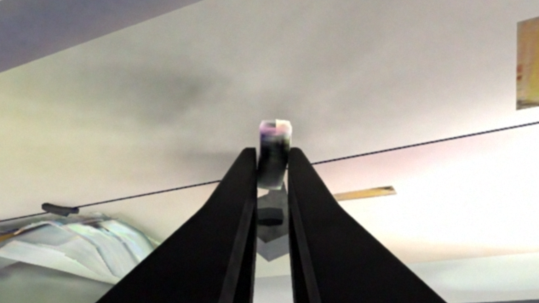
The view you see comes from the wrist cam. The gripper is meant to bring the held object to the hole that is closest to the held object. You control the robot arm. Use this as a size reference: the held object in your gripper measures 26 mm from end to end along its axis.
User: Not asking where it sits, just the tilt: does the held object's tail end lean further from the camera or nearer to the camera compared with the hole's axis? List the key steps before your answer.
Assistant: If it were straight, the held object would be seen about 21° from end-on
It's seen about 29° from end-on
Its tail end leans 29 - 21 = 8° further from the camera, so its leading end points nearer to the camera
So: further
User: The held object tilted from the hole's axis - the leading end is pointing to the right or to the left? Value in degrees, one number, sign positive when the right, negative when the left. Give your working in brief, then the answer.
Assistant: Leading end at [269, 182]
20 mm back along its center line: [273, 141]
If it were straight, that would be at [266, 152]
The difference has a component of 8.6 px to the right
At about 4.15 px/mm, that's 8.6 / 4.15 = 2.1 mm
Its tail end leans asin(2.1 / 20) = 6° that way, so its leading end points to the left
So: -6
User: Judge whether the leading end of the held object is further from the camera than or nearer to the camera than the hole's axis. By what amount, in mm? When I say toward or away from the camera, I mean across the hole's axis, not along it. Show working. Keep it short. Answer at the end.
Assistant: Leading end at [269, 182], hole at [269, 216]
Gap along the axis ≈ 8.9 mm
Pushed straight in, it lands at [270, 193]
Its miss has a component of 23.2 px further from the camera
Scale that way ≈ 3.35 px/mm
Offset = 23.2 / 3.35 = 6.9 mm
So: 6.9 mm further
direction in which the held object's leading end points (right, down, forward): [-0.06, 0.63, 0.77]
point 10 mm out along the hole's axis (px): [268, 205]
